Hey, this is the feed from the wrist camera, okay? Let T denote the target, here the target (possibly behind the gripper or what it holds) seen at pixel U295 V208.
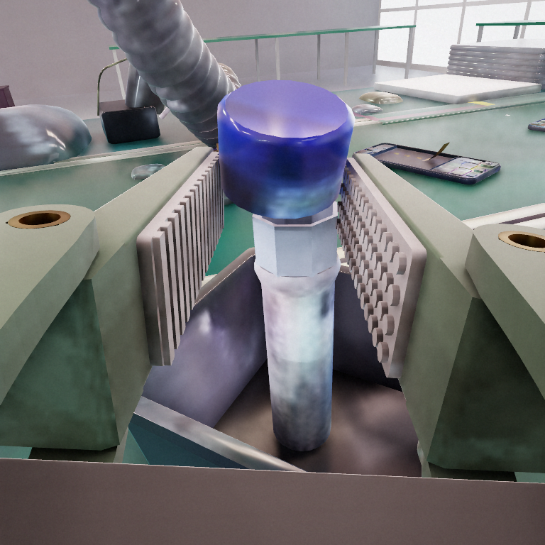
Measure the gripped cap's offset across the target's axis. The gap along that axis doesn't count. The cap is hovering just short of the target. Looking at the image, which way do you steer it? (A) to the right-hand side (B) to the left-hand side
A
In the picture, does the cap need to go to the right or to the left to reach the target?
It needs to go to the right.
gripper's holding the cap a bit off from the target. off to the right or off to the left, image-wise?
to the left
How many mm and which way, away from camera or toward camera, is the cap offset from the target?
11.7 mm toward the camera.
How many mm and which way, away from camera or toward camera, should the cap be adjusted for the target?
11.7 mm away from the camera.
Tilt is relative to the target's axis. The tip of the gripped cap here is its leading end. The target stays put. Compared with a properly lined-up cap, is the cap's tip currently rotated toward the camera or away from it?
The tip is rotated 16° away from the camera.
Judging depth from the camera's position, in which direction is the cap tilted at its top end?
Toward the camera's position
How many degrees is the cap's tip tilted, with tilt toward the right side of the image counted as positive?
-7°
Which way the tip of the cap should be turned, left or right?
It should be turned to the right.
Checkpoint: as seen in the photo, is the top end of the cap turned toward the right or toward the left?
right
